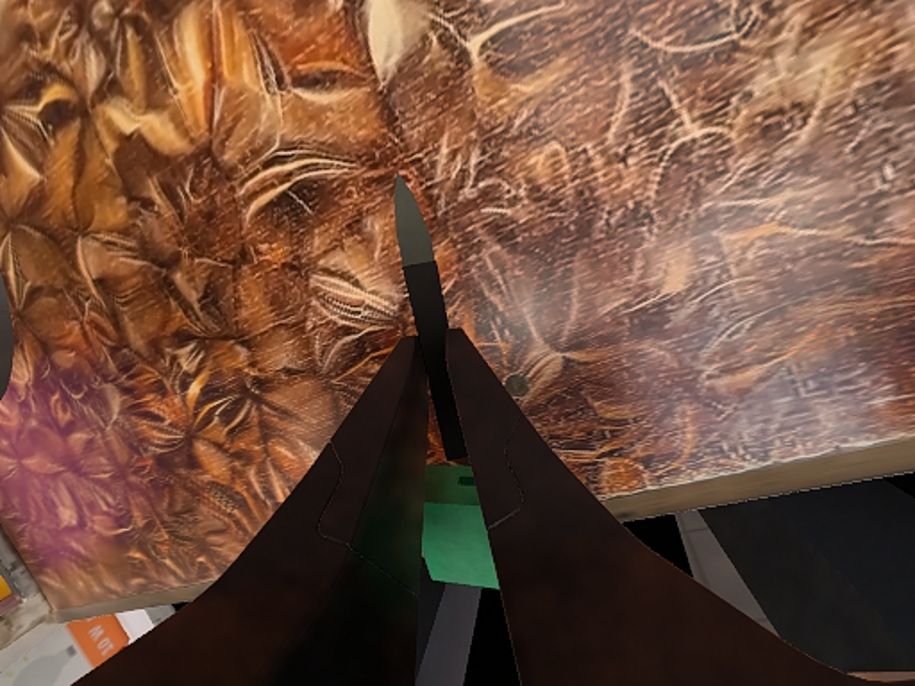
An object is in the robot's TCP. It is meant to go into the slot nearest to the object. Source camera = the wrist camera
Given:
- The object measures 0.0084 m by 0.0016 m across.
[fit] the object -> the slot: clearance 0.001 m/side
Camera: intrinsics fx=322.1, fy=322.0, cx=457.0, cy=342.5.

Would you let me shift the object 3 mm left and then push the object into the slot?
No. That move goes the wrong way. Turn the object 21.0 deg clockwise, as seen from its back end. Move the object 3 mm right. Then slide it straight in.

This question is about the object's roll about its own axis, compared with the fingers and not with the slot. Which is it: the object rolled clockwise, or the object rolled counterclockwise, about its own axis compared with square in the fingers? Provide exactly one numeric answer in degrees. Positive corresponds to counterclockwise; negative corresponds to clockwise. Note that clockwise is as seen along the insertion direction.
7.2
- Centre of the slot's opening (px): (473, 481)
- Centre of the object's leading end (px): (459, 457)
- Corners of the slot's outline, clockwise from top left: (459, 476), (490, 477), (489, 486), (457, 484)
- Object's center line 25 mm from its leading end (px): (445, 388)
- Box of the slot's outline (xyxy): [457, 476, 490, 486]
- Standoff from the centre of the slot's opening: 10 mm
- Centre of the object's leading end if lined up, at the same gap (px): (468, 456)
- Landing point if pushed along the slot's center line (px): (465, 482)
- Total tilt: 1.7 deg
